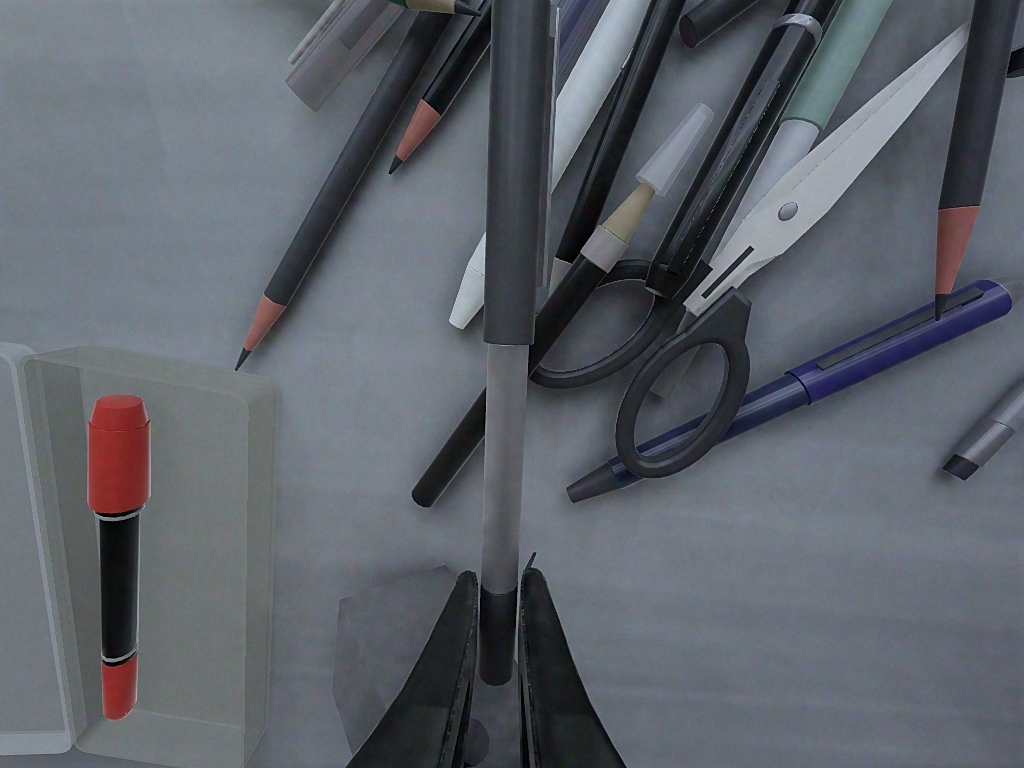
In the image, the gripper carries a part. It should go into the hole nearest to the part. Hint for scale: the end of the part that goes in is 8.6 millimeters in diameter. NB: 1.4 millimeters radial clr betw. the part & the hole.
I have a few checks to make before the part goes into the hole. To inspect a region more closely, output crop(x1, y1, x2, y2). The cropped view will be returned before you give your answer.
crop(380, 508, 640, 768)
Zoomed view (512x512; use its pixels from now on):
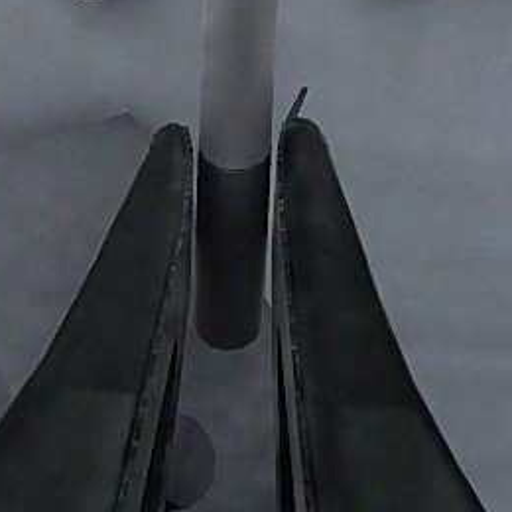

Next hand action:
Swing the part's rear end 9° to the right and 4° nearer to the camera, pivoting on its leading end. Move the part 3.3 mm to the left and 2.7 mm nearer to the camera. Then guide it straight in.

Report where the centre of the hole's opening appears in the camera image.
(170, 459)

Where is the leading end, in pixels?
(228, 320)

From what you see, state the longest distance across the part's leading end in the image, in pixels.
71 px

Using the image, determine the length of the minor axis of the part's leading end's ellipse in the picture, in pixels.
61 px

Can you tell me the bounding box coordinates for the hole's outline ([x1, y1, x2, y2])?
[125, 412, 215, 511]

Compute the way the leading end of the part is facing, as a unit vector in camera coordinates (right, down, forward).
[-0.04, 0.98, 0.20]

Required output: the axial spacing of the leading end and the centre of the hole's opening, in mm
20.7 mm

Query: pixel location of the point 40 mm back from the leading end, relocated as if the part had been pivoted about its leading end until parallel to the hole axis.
(291, 37)

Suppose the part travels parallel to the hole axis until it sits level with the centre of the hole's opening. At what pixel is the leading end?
(201, 443)
